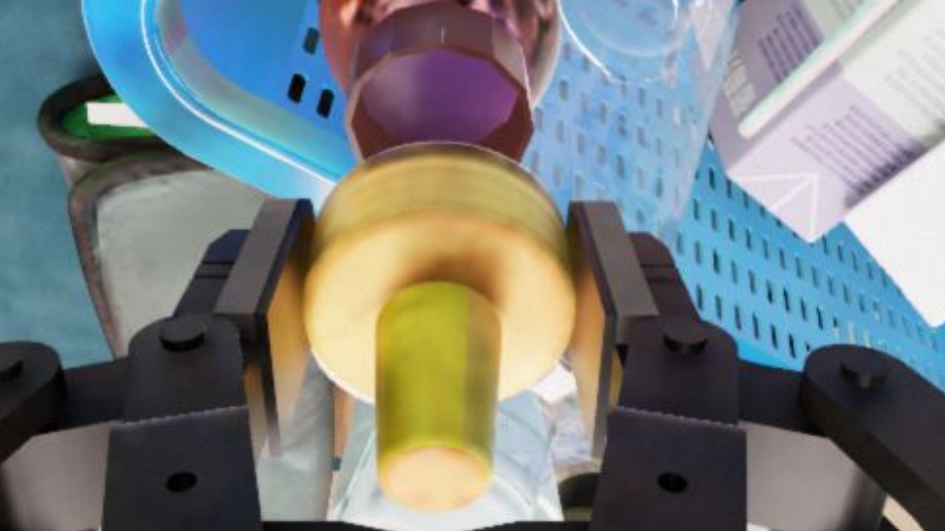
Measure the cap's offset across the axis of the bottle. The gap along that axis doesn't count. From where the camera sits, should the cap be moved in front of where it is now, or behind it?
in front
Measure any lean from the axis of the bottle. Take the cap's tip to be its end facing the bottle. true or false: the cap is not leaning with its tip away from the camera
false
